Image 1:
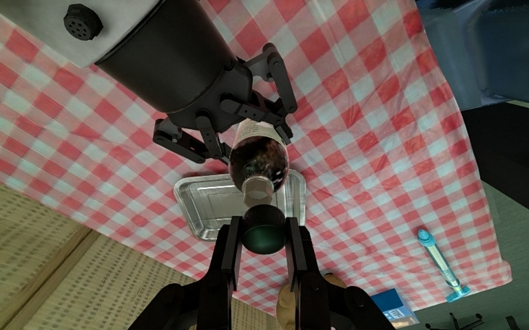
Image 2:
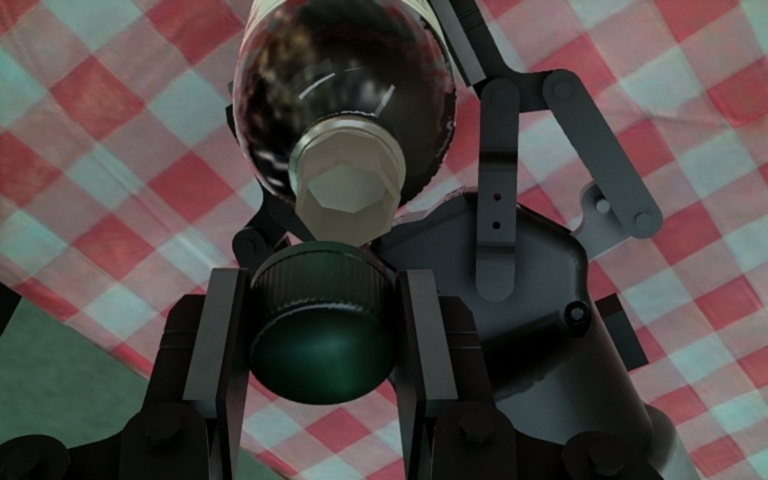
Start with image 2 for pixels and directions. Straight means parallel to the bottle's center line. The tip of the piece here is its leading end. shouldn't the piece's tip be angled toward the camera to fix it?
no
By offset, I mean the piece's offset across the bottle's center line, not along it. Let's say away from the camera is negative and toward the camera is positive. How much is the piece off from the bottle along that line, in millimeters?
-6.0 mm
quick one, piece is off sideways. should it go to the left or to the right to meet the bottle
to the right
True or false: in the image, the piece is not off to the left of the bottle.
False
